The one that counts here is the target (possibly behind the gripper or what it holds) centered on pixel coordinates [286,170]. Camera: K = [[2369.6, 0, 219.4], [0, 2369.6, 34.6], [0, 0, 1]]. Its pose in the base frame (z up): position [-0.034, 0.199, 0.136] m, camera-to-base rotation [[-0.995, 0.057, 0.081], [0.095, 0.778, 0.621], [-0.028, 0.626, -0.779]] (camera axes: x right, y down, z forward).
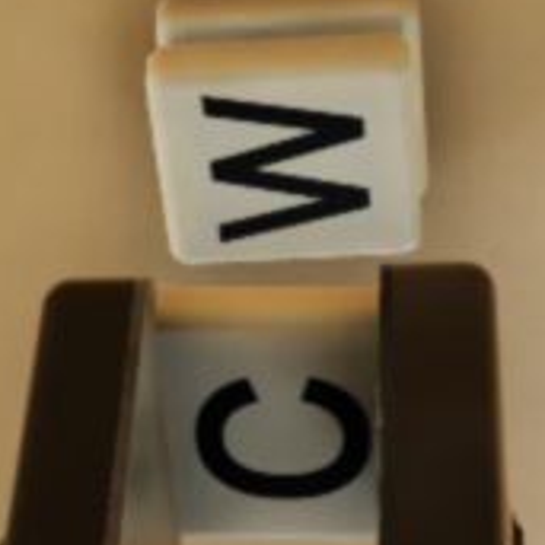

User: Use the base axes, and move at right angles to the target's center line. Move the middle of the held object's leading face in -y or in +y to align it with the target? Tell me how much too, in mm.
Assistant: 5 mm -y

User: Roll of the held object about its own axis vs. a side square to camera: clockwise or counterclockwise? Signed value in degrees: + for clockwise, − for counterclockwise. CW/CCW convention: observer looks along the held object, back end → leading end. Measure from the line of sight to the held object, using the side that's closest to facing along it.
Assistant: -5

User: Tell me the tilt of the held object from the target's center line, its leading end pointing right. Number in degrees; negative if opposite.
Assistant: 2

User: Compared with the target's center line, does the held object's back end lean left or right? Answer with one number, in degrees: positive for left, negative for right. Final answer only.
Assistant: 2

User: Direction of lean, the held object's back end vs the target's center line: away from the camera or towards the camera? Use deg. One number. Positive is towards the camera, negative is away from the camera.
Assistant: 11

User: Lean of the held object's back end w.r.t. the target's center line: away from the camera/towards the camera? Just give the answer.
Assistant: towards

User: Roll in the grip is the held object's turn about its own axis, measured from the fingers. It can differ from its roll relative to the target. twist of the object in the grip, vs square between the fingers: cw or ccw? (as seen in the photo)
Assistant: cw

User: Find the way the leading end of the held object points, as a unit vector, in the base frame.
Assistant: [-0.02, 0.18, -0.98]

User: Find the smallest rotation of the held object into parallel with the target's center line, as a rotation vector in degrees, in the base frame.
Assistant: [-11, -1, 0]

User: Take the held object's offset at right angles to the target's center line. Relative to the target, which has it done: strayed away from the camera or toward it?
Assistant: away

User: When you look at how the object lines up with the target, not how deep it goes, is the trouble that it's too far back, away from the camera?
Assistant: Yes

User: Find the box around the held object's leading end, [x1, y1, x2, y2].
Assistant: [137, 279, 425, 507]

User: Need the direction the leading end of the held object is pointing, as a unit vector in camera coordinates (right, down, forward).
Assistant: [0.07, -0.47, 0.88]

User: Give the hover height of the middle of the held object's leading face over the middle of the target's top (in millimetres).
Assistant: 18

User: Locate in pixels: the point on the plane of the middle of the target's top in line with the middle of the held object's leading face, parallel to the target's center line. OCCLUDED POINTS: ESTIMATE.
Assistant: (286, 217)

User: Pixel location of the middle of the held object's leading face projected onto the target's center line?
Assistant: (284, 348)
